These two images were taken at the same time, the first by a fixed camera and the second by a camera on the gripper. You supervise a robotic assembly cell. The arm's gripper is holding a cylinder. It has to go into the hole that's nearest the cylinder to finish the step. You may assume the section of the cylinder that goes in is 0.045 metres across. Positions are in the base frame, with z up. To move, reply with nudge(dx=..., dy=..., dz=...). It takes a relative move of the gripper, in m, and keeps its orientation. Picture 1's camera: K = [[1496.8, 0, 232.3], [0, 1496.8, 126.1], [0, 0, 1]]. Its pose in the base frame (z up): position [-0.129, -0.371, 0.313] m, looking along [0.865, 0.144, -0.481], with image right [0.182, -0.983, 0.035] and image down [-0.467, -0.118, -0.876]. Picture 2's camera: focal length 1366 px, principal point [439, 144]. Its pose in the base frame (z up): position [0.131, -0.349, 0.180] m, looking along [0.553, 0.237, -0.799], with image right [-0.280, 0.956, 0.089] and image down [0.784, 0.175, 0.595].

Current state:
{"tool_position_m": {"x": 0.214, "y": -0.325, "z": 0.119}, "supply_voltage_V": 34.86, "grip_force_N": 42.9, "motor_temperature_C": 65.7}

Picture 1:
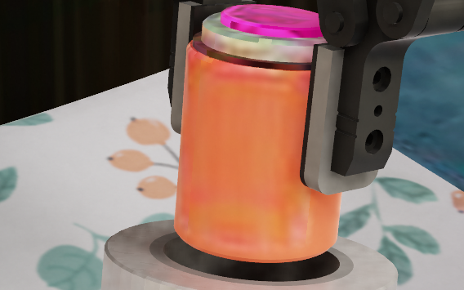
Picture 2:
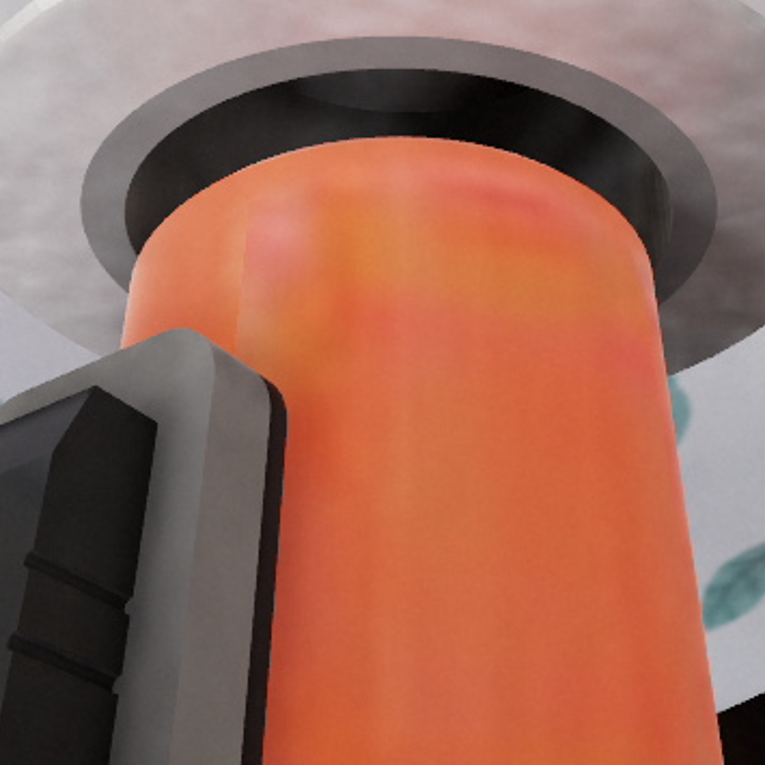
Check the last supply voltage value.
34.86 V
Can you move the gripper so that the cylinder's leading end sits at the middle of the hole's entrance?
nudge(dx=-0.002, dy=0.000, dz=-0.006)
